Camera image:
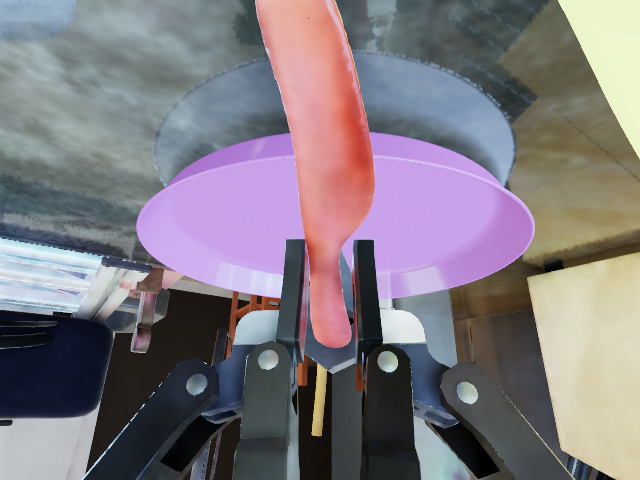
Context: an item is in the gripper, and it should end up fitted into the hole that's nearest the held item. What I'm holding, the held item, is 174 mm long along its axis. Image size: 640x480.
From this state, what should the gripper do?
Swing the item's rear end 4° to the left and 15° toward the bottom of the picture, pivoting on its leading end. Move the item 15.6 mm toward the top of the picture. Then guide it straight in.
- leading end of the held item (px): (333, 345)
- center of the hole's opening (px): (332, 316)
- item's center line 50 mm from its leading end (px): (331, 300)
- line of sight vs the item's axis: 22°
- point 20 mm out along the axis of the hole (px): (328, 308)
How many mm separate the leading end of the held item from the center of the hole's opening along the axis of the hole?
Hard to tell when looking along the axis: probably 0 to 17 mm. A side view would settle it.
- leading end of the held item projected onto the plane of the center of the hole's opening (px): (333, 346)
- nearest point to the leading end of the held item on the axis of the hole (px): (331, 316)
